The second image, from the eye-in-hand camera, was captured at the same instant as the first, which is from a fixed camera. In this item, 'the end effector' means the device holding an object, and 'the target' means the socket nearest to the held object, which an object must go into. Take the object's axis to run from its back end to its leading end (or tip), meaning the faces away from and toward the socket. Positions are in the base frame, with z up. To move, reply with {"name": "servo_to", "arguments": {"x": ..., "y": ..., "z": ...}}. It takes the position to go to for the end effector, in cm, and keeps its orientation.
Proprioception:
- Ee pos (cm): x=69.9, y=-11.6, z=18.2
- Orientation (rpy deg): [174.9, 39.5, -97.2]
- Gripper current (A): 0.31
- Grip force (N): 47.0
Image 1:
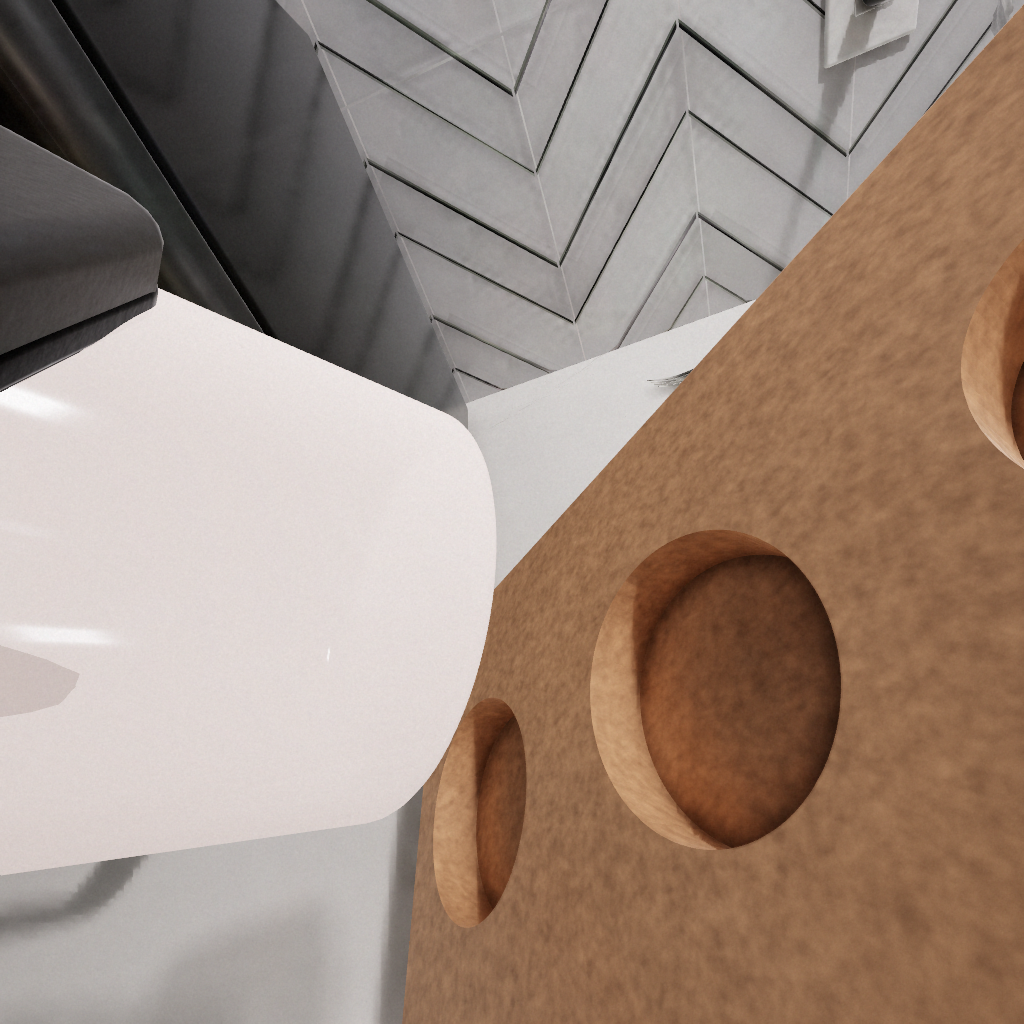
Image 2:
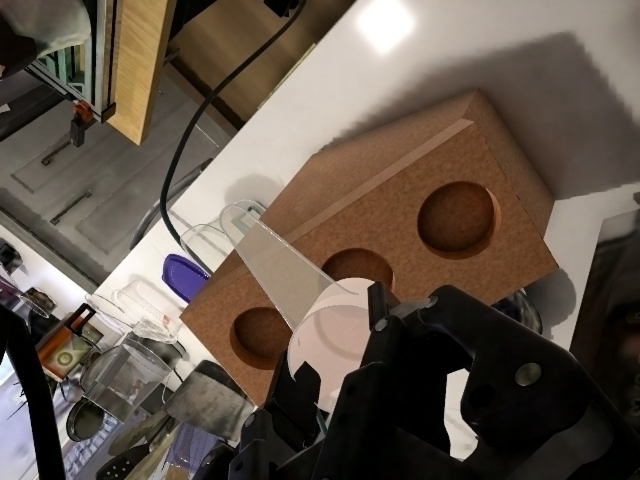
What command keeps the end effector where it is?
{"name": "servo_to", "arguments": {"x": 69.9, "y": -11.6, "z": 18.2}}
